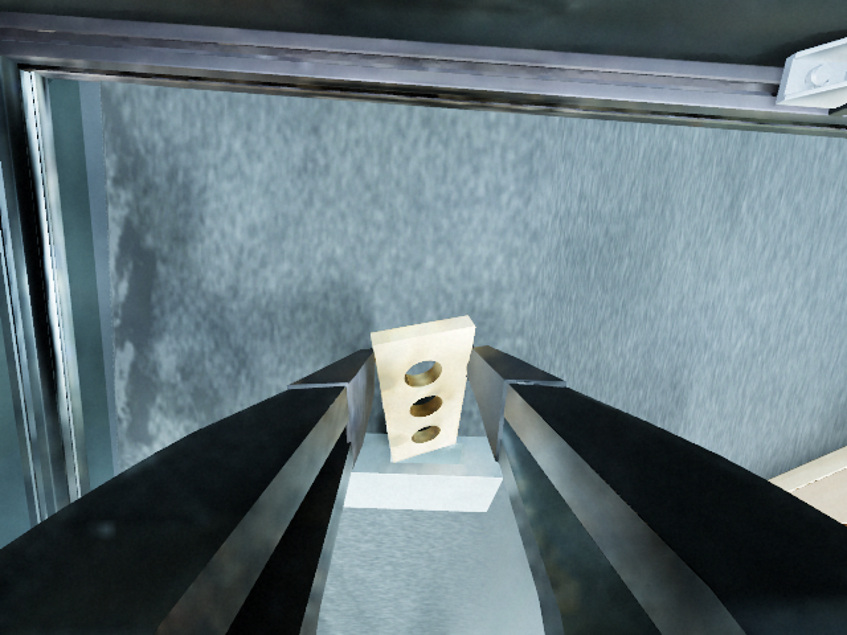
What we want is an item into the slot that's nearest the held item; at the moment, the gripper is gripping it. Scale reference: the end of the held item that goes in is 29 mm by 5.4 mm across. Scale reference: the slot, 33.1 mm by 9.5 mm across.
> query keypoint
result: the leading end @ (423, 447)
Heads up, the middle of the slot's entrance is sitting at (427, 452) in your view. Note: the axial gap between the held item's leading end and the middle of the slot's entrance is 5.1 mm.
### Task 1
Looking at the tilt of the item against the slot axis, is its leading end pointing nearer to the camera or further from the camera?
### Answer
nearer

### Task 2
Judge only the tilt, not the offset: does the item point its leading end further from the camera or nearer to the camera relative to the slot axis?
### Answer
nearer

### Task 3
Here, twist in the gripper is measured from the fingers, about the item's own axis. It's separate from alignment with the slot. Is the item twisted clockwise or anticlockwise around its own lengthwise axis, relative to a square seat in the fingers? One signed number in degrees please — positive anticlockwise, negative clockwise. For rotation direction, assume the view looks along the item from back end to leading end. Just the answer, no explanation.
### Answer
16.9

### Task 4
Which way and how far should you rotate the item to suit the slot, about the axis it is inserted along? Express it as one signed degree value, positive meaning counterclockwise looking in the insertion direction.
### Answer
-18.9°

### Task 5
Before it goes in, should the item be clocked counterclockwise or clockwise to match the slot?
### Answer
clockwise

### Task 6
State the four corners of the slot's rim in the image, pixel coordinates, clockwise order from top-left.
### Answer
(392, 440), (463, 443), (465, 464), (390, 462)

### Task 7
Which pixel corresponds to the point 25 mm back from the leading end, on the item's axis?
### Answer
(423, 416)

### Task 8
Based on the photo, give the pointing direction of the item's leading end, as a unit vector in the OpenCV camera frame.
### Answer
[0.00, 0.76, 0.65]

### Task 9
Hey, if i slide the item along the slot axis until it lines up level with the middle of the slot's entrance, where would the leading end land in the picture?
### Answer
(423, 452)
